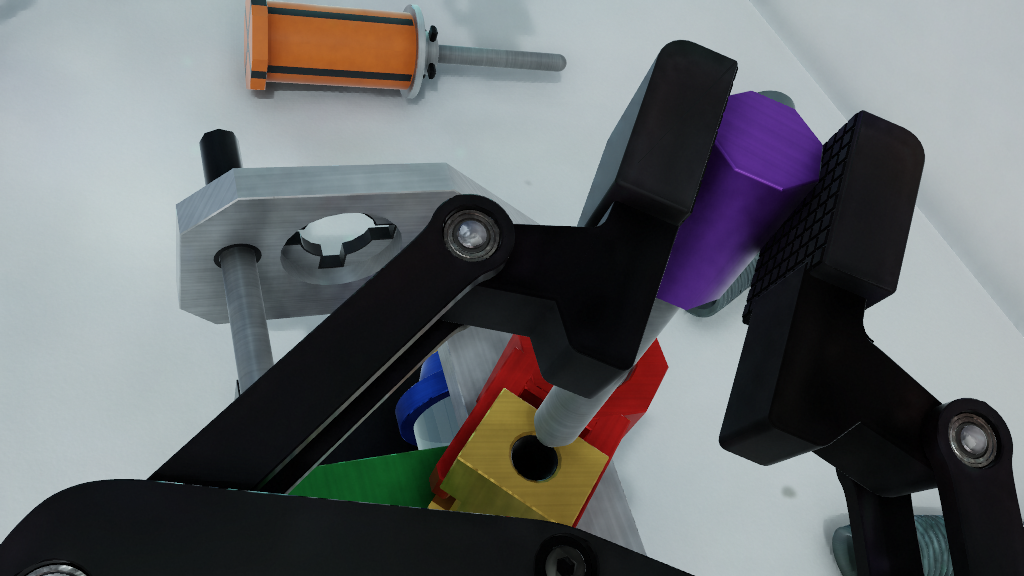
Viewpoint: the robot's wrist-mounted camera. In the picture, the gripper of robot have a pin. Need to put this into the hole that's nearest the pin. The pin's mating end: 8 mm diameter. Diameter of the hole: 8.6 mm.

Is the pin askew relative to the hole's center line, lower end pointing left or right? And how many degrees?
right, 1.1°
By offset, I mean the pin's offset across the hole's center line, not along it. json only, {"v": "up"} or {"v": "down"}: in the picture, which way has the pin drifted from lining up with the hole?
{"v": "down"}
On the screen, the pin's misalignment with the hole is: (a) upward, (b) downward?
(b) downward
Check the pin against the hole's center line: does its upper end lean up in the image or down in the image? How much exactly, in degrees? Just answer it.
down, 1.5°
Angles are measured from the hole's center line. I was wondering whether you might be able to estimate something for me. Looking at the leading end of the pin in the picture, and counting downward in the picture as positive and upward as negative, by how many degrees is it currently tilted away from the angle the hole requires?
-1.5°
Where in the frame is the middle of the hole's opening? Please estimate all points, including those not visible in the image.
(535, 457)
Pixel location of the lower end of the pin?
(549, 433)
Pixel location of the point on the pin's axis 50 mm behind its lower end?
(667, 273)
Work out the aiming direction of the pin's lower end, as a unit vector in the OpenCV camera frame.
[-0.27, 0.53, 0.80]
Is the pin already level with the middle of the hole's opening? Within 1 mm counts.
no
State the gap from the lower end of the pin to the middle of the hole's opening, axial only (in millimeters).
14.8 mm
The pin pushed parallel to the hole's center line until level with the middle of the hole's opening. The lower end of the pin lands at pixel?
(524, 468)
